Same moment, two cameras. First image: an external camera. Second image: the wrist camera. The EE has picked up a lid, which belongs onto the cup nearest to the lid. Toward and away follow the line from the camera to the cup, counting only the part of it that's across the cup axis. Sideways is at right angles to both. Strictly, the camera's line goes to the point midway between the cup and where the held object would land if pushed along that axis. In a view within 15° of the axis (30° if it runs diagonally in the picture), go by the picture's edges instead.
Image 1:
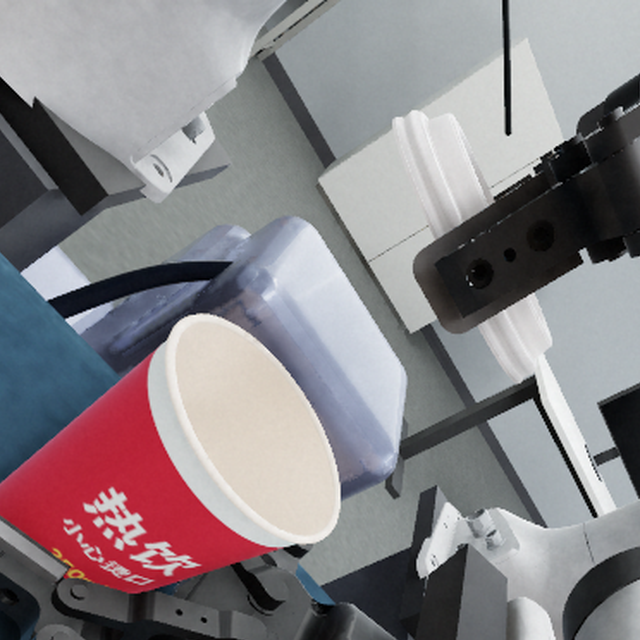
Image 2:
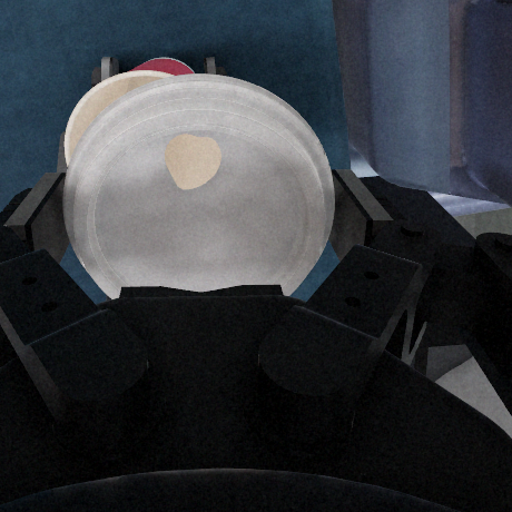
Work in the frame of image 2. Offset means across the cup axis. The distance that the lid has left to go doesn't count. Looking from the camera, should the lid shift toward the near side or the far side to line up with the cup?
Far side
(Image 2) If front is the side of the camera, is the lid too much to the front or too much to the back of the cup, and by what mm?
Too much to the front, 17.3 mm.
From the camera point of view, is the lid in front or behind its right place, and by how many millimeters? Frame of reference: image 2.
In front, 17.3 mm
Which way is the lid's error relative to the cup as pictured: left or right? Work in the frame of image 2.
Right
